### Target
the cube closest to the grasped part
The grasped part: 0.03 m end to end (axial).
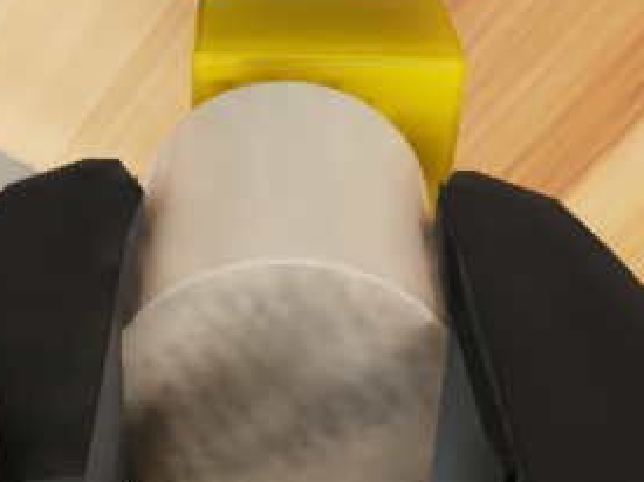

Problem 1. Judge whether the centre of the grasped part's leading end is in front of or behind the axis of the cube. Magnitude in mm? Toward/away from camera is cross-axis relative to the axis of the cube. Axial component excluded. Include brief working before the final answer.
Leading end at (283, 207), cube at (322, 176)
Gap along the axis ≈ 5.7 mm
Pushed straight on, it lands at (282, 176)
Its miss has a component of 2.8 px toward the viewer
Scale that way ≈ 7.88 px/mm
Offset = 2.8 / 7.88 = 0.4 mm
Final answer: In front, 0.4 mm
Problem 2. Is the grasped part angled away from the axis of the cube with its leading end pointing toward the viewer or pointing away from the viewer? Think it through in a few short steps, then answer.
Leading end at (283, 207)
30 mm back along its center line: (285, 416)
If it were straight, that would be at (292, 435)
The difference has a component of 18.2 px toward the viewer
At about 9.33 px/mm, that's 18.2 / 9.33 = 2.0 mm
Its tail end leans asin(2.0 / 30) = 4° that way, so its leading end points away from the viewer
Final answer: Away
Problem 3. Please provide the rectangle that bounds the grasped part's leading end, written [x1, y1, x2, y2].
[142, 79, 426, 321]
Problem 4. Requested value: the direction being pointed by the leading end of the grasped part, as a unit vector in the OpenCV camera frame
[0.01, -0.46, 0.89]
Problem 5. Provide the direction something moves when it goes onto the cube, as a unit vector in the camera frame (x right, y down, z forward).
[-0.01, -0.51, 0.86]
